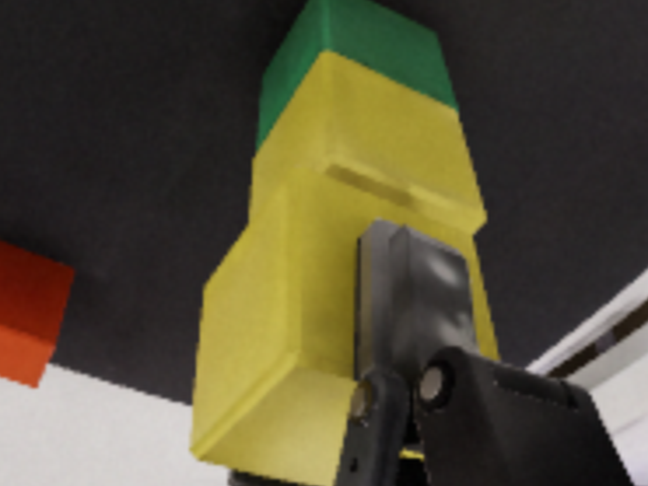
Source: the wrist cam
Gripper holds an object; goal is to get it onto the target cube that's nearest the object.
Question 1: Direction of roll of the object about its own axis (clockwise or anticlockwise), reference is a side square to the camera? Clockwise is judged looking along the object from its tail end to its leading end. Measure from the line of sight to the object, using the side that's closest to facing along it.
clockwise
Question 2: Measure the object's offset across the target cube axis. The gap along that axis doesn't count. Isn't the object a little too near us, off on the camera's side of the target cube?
Yes
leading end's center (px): (335, 259)
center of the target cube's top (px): (364, 249)
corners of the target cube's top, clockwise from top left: (330, 157), (489, 222), (391, 320), (245, 273)
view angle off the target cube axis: 48°
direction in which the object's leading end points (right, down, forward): [-0.07, -0.65, 0.76]
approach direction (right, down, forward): [-0.07, -0.65, 0.76]
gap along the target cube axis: 12 mm
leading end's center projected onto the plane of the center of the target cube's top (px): (333, 224)
